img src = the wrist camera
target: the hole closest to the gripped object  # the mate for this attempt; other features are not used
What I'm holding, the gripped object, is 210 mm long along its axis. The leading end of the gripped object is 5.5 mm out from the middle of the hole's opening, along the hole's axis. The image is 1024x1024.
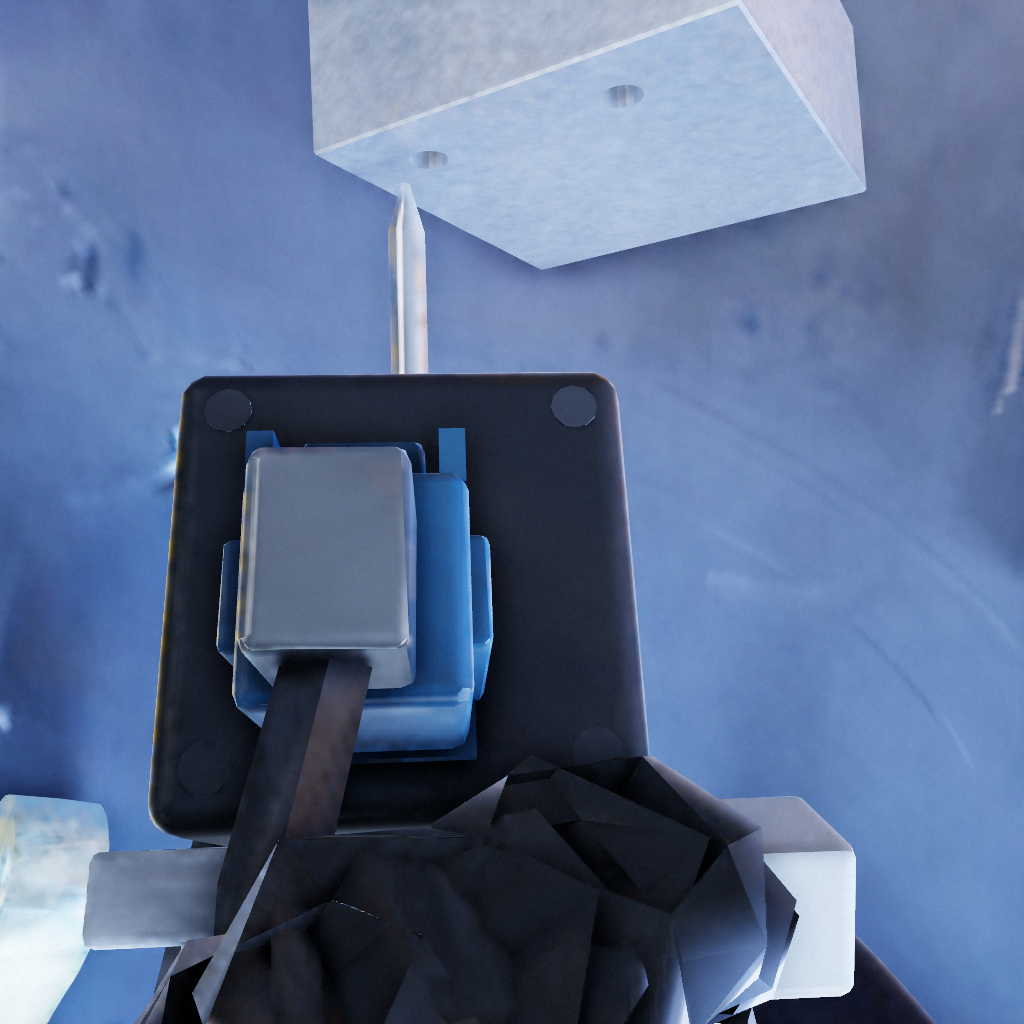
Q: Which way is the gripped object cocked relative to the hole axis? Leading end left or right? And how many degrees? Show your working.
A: Leading end at (405, 184)
20 mm back along its center line: (407, 305)
If it were straight, that would be at (410, 304)
The difference has a component of 3.1 px left
At about 6.2 px/mm, that's 3.1 / 6.2 = 0.5 mm
Its rear end leans asin(0.5 / 20) = 1° that way, so its leading end points right
So: 1° right
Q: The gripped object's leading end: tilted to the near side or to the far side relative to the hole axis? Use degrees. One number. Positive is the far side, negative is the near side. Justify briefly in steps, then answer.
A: Leading end at (405, 184)
20 mm back along its center line: (407, 305)
If it were straight, that would be at (410, 304)
The difference has a component of 1.3 px to the far side
At about 1.8 px/mm, that's 1.3 / 1.8 = 0.7 mm
Its rear end leans asin(0.7 / 20) = 2° that way, so its leading end points to the near side
So: -2
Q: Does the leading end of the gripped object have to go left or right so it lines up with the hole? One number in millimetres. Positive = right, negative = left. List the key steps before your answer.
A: Leading end at (405, 184), hole at (428, 160)
Gap along the axis ≈ 5.5 mm
Pushed straight in, it lands at (403, 151)
Its miss has a component of 24.6 px left
Scale that way ≈ 6.07 px/mm
Offset = 24.6 / 6.07 = 4.1 mm
So: 4.1
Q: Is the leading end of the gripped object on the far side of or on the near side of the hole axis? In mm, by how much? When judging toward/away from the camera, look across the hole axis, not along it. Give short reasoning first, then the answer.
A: Leading end at (405, 184), hole at (428, 160)
Gap along the axis ≈ 5.5 mm
Pushed straight in, it lands at (403, 151)
Its miss has a component of 9.0 px to the near side
Scale that way ≈ 2.66 px/mm
Offset = 9.0 / 2.66 = 3.4 mm
So: 3.4 mm to the near side
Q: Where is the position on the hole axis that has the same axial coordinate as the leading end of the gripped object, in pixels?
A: (430, 192)
